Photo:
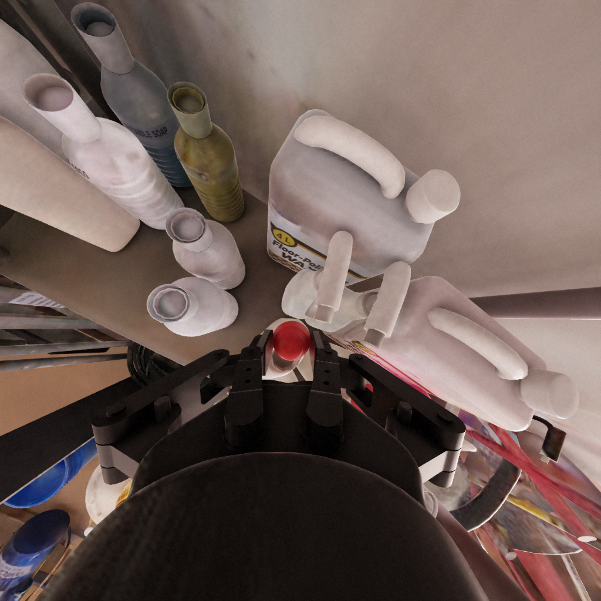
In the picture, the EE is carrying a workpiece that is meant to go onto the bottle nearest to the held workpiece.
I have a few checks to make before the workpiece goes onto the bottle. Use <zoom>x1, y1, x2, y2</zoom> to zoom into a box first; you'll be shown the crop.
<zoom>240, 290, 360, 410</zoom>
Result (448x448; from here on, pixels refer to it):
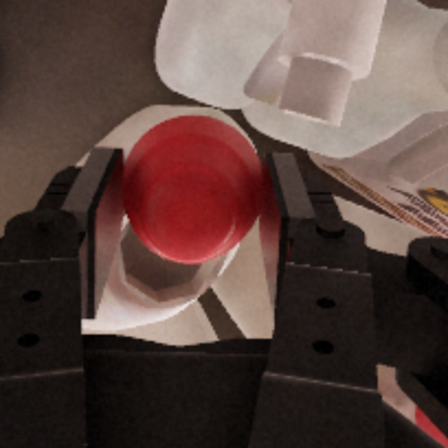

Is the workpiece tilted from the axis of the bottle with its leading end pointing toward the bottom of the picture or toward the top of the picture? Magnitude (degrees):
up, 3°

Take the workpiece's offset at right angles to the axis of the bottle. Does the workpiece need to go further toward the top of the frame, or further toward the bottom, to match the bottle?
Further toward the bottom

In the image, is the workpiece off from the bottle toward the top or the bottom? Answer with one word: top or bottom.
top

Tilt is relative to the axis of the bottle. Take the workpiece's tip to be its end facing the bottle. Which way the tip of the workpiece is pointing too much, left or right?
It points too much to the right.

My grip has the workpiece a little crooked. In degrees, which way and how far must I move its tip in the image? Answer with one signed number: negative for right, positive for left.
10°

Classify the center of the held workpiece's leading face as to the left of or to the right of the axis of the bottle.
right

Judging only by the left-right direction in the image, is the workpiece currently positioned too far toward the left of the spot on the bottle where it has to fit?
No

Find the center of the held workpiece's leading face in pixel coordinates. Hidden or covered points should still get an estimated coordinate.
[193, 185]

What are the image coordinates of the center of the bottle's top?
[169, 251]

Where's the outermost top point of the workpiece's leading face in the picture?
[193, 114]

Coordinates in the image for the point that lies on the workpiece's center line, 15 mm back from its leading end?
[191, 199]

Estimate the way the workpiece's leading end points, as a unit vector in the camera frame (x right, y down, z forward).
[-0.02, 0.02, 1.00]

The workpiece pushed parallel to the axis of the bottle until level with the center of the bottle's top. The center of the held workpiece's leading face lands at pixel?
[187, 180]

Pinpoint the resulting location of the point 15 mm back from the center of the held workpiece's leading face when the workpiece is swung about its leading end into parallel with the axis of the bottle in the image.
[203, 195]
